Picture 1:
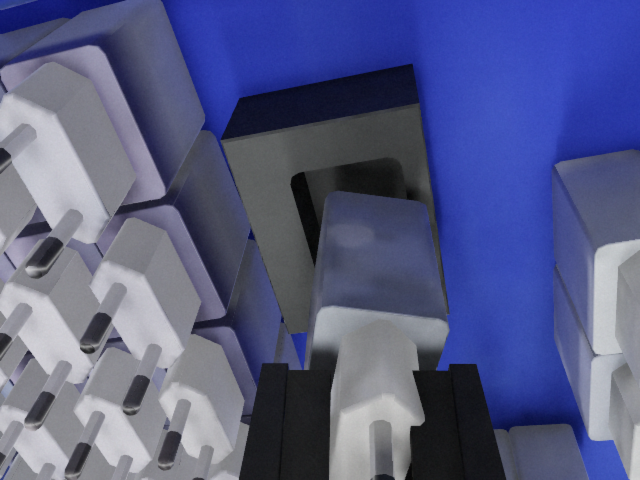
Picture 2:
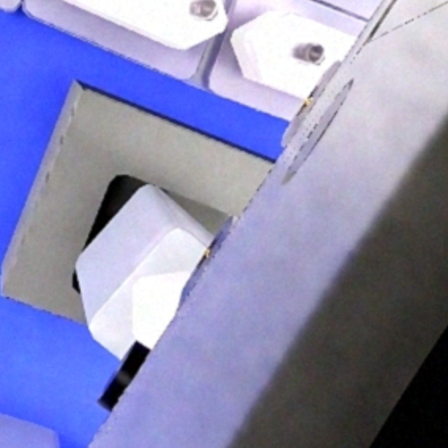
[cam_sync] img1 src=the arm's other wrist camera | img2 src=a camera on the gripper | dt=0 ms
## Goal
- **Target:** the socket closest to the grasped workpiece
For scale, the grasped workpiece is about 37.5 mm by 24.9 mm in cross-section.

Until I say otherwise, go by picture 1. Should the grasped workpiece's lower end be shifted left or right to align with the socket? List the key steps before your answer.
Leading end at (365, 256), socket at (358, 232)
Gap along the axis ≈ 9.5 mm
Pushed straight in, it lands at (365, 235)
Its miss has a component of 7.4 px right
Scale that way ≈ 3.73 px/mm
Offset = 7.4 / 3.73 = 2.0 mm
=> left
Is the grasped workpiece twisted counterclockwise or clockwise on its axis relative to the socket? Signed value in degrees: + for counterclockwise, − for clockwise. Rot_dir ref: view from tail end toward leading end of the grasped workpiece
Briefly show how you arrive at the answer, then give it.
Across its leading end, its midline runs from (317, 250) to (413, 262)
Matched to the socket, that would run from (318, 264) to (413, 249)
So it's rolled about 20° clockwise
=> -20
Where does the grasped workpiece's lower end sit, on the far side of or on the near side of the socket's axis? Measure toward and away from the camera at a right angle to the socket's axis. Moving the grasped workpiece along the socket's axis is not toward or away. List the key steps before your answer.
Picture 1: leading end at (365, 256), socket at (358, 232)
Picture 2: leading end at (173, 277), socket at (175, 261)
Let g be the gap along the axis, d the offset away from picture 1's camera, and s the offset to the right in picture 1
s ≈ 2.0 mm
In picture 1 it looks 6.3 mm out along the axis: 0.56 g + 0.83 d - 0.01 s = 6.3
In picture 2 it looks 2.5 mm out along the axis: 0.28 g - 0.88 d + 0.39 s = 2.5
Solving: g = 9.6 mm, d = 1.1 mm
=> far side
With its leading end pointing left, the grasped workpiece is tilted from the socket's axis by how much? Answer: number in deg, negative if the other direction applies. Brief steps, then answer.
Leading end at (365, 256)
50 mm back along its center line: (369, 414)
If it were straight, that would be at (364, 415)
The difference has a component of 4.9 px right
At about 5.33 px/mm, that's 4.9 / 5.33 = 0.9 mm
Its tail end leans asin(0.9 / 50) = 1° that way, so its leading end points left
=> +1
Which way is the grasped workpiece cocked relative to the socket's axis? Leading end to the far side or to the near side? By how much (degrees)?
0°
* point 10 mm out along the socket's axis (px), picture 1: (357, 254)
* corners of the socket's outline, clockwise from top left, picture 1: (287, 174), (399, 155), (421, 283), (323, 297)
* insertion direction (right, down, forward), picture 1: [0.07, -0.58, 0.82]
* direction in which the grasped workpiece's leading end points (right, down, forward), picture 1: [0.05, -0.57, 0.82]
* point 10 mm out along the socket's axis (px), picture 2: (183, 272)
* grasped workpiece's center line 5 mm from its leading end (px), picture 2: (176, 283)
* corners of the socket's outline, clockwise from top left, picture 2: (114, 169), (282, 234), (234, 349), (66, 289)
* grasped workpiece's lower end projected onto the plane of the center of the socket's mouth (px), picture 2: (166, 266)
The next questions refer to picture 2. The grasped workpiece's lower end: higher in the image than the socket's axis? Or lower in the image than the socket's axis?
lower
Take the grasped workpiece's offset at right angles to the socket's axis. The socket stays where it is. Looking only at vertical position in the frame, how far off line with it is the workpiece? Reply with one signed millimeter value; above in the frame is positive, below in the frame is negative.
-1.0 mm
